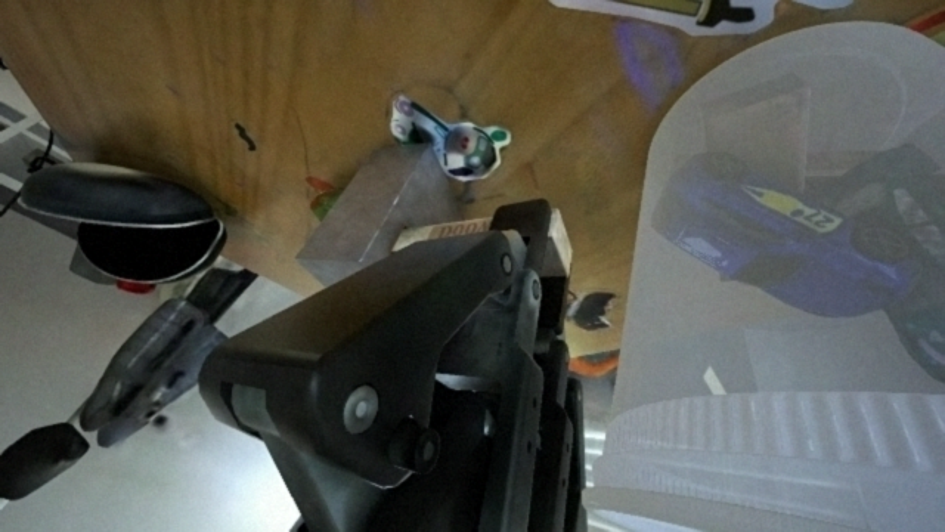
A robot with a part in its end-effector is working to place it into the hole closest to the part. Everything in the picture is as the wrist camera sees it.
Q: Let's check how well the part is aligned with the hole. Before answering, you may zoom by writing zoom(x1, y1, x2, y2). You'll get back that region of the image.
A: zoom(310, 120, 600, 410)
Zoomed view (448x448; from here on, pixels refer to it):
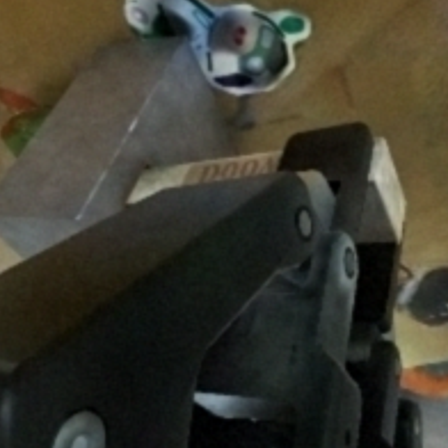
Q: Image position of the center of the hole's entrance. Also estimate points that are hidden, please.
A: (156, 212)
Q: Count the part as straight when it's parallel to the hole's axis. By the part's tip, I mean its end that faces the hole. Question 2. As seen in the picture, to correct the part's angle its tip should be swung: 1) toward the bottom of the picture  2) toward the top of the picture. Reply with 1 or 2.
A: 2
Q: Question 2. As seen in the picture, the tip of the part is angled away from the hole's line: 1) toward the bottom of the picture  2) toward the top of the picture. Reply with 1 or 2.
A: 1
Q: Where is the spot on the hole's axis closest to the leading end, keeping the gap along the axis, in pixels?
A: (160, 212)
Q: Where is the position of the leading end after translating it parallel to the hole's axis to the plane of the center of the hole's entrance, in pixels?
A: (151, 211)
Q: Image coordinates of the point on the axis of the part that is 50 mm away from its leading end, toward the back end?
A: (298, 200)
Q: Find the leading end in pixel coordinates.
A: (156, 212)
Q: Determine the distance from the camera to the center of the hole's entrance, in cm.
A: 17.2 cm
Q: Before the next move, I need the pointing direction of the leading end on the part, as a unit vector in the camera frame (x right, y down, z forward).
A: [-0.87, 0.05, 0.50]
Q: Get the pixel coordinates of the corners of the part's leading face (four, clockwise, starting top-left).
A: (143, 168), (183, 218), (167, 253), (124, 204)
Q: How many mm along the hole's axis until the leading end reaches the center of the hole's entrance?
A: 2 mm
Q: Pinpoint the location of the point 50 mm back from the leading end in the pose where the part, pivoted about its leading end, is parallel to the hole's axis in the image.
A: (304, 216)
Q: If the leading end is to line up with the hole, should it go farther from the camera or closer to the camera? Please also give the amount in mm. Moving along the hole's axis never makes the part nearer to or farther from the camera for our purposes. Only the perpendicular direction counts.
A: Farther, 2 mm
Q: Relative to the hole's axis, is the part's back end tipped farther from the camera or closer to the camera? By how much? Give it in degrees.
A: Closer, 5.3°
